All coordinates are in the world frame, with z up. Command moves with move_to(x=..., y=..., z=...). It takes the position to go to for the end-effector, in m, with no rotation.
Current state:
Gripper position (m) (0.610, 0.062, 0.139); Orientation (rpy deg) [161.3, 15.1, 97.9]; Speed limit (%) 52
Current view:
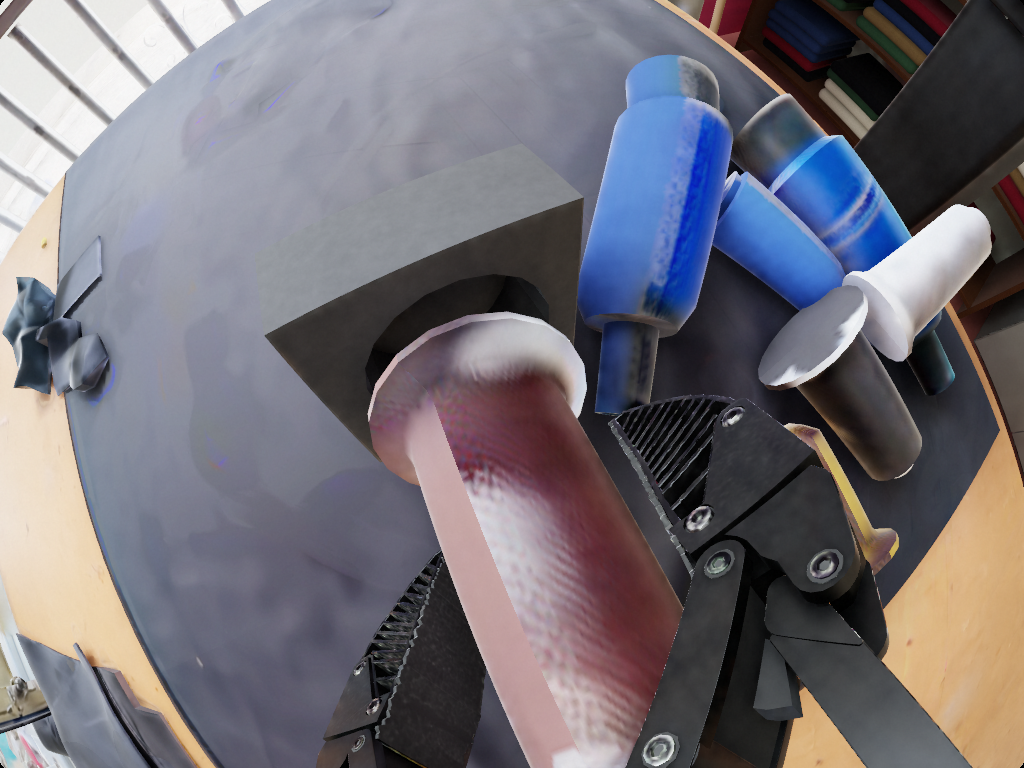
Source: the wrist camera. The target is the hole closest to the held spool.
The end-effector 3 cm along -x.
move_to(x=0.580, y=0.062, z=0.139)
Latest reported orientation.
[161.3, 15.1, 97.9]
